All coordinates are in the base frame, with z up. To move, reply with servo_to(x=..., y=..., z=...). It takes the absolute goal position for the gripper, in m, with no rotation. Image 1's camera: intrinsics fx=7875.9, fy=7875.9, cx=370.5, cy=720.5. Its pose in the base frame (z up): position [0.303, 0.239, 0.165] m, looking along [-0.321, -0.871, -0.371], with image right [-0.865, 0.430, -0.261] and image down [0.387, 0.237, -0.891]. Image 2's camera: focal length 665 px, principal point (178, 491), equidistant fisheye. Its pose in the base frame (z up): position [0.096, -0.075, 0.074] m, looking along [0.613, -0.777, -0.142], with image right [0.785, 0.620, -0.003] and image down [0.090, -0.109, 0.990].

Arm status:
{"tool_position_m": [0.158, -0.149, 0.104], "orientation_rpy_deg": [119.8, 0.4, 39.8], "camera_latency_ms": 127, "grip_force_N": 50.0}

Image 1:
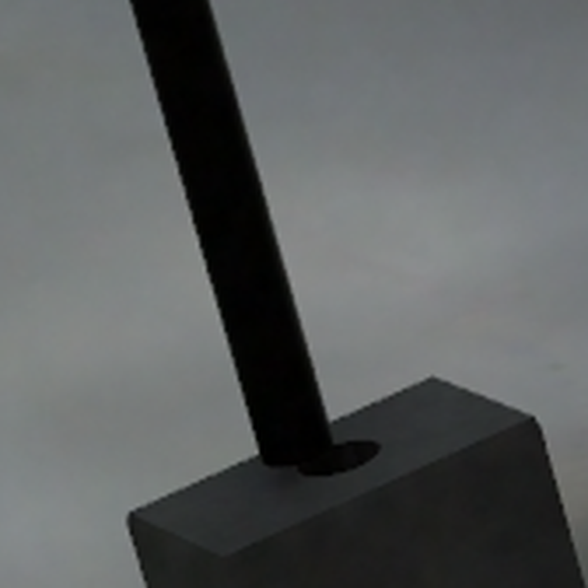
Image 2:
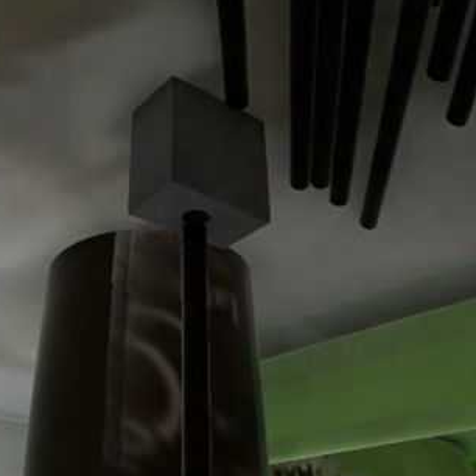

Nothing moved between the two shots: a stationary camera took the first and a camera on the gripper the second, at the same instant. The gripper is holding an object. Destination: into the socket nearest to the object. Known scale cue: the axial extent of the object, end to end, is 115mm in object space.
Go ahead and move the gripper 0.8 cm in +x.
servo_to(x=0.166, y=-0.149, z=0.104)

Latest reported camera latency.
127 ms

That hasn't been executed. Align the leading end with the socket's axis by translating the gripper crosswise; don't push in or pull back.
servo_to(x=0.157, y=-0.147, z=0.104)
